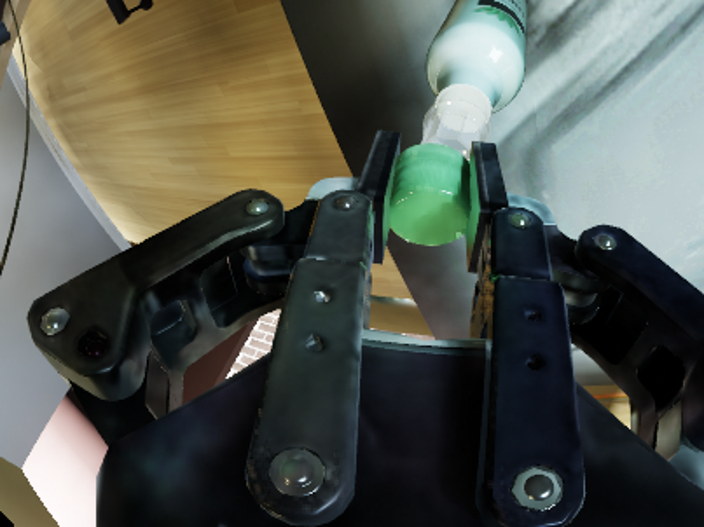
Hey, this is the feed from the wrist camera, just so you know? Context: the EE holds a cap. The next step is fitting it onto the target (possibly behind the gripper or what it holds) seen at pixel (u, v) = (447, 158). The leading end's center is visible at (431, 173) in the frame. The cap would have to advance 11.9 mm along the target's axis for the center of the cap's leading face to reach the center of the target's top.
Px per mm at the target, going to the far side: 2.2
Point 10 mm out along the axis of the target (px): (441, 178)
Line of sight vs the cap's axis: 42°
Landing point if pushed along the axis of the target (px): (439, 150)
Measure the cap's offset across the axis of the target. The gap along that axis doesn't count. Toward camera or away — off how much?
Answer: 2.2 mm toward the camera.
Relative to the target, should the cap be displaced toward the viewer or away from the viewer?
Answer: Away from the viewer
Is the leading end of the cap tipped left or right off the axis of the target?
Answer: Left
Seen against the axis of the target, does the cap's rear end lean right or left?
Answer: Right
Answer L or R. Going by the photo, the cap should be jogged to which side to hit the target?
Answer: R
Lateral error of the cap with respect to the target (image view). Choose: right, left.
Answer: Left
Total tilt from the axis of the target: 11°
